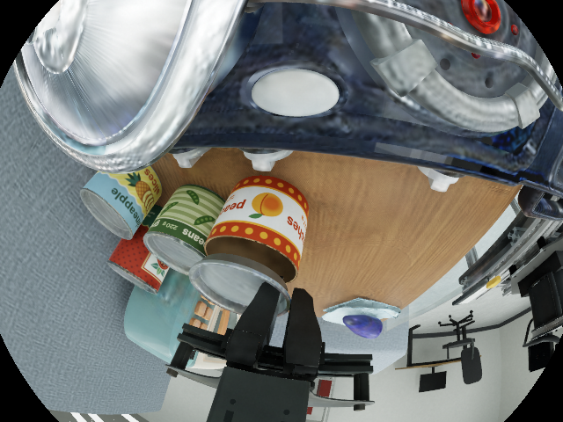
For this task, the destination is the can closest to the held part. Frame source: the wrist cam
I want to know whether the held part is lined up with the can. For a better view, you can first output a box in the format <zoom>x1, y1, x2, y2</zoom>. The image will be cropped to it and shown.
<zoom>180, 190, 340, 350</zoom>
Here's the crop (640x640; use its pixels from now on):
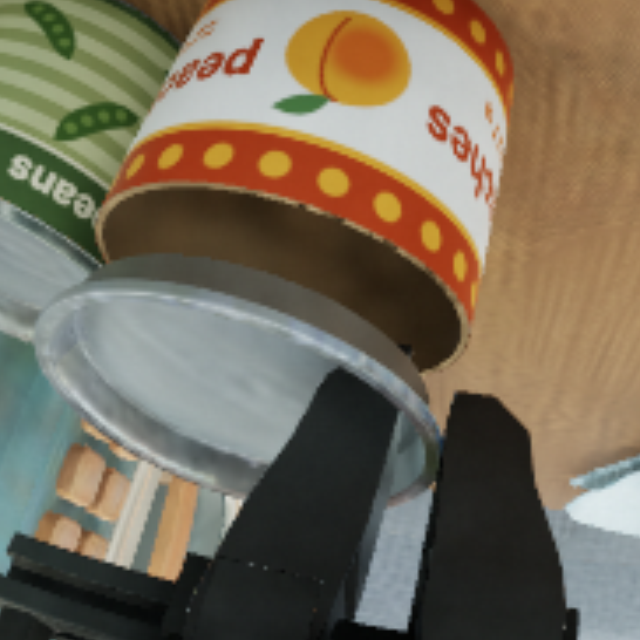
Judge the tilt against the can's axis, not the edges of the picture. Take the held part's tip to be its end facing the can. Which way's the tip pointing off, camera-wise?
Away from the camera.
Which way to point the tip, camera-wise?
Toward the camera.
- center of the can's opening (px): (276, 297)
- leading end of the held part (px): (246, 375)
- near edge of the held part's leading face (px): (279, 275)
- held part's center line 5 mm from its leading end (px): (236, 401)
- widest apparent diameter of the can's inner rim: 373 px
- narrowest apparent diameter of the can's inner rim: 156 px
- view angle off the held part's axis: 62°
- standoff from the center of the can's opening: 14.5 mm
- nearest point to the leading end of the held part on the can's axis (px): (251, 375)
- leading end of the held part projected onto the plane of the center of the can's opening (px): (271, 298)
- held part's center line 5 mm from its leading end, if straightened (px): (236, 402)
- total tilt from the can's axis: 9°
